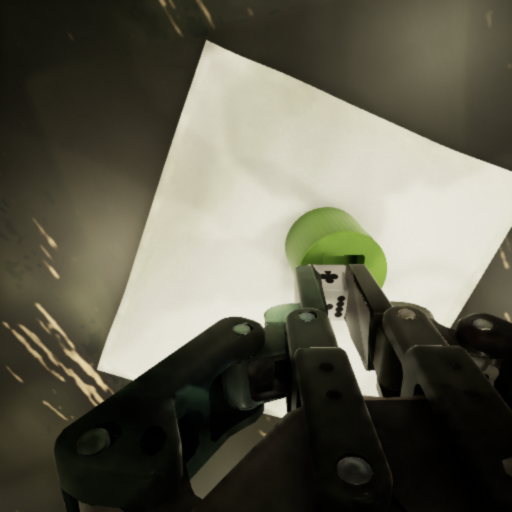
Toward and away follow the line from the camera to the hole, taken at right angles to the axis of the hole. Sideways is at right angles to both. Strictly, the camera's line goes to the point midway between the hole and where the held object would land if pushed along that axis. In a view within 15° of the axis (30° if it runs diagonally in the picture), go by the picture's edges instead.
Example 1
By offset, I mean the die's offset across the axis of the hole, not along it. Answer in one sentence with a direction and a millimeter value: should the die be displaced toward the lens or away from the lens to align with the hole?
It should be displaced 4.4 mm away from the lens.
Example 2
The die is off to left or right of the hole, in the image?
Left
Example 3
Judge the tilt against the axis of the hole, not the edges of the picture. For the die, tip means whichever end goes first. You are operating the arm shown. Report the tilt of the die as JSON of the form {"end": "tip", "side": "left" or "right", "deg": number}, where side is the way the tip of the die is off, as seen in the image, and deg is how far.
{"end": "tip", "side": "right", "deg": 11}
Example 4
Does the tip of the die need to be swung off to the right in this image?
No.
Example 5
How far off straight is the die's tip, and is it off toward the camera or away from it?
11°, toward the camera
